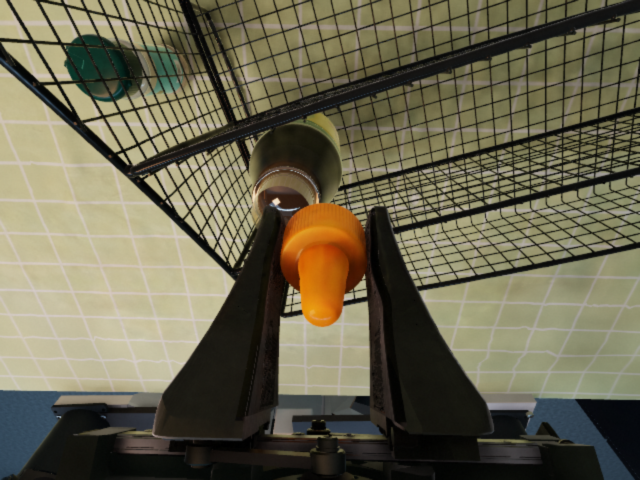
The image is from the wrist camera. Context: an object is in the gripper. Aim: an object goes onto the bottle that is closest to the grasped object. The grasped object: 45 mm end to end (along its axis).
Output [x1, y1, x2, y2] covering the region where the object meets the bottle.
[210, 160, 470, 420]
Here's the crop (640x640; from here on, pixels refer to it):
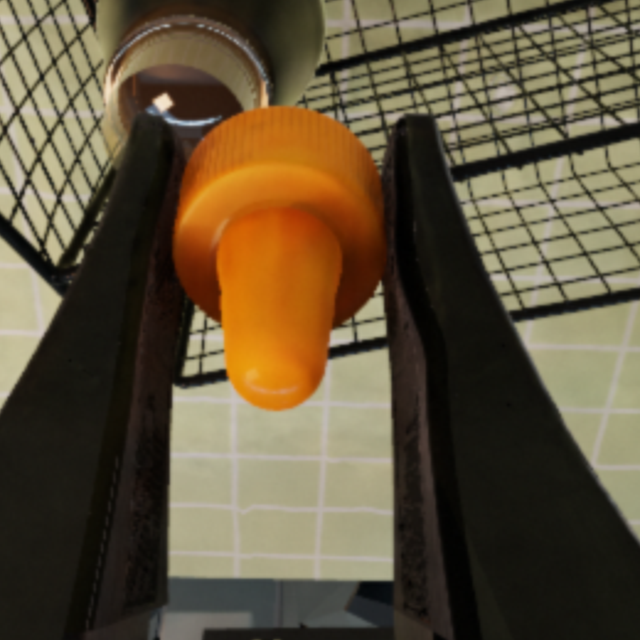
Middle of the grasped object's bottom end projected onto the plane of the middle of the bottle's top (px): [283, 131]
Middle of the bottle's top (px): [185, 106]
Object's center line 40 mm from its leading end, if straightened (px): [276, 357]
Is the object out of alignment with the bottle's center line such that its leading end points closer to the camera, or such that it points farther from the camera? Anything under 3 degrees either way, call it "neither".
neither
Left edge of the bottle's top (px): [115, 93]
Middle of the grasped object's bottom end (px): [281, 196]
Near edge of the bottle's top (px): [195, 38]
